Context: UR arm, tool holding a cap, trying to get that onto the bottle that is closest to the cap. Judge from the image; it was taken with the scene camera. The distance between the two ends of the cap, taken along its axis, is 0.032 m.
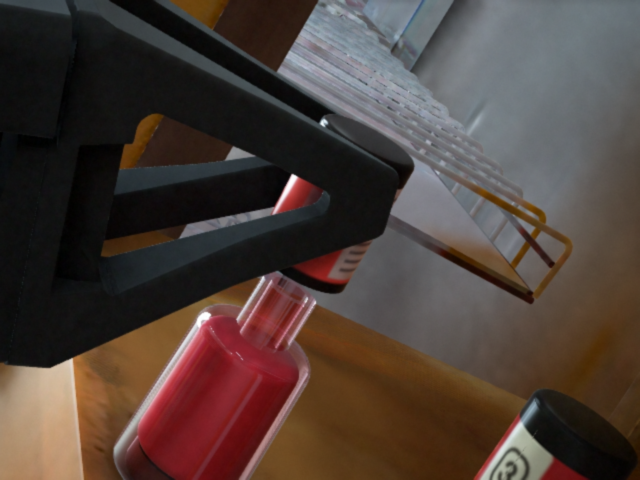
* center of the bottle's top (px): (290, 289)
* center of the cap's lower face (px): (300, 265)
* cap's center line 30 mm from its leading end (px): (366, 146)
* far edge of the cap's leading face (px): (308, 251)
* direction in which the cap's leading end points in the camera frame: [-0.47, 0.83, 0.30]
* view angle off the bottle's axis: 73°
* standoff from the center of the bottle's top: 4 mm
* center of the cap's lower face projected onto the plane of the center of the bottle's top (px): (291, 279)

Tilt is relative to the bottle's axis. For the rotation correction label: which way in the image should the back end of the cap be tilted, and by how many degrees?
Right, 3°

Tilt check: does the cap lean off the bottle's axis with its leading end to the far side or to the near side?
far side

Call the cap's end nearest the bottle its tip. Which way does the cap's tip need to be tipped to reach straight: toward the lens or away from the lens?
Toward the lens, by 3°.

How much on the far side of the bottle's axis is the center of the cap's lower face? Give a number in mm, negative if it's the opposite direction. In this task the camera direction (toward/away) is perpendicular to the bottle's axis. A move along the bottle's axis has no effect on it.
+7

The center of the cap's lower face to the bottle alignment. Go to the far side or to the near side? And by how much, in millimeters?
near side, 7 mm
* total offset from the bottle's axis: 7 mm
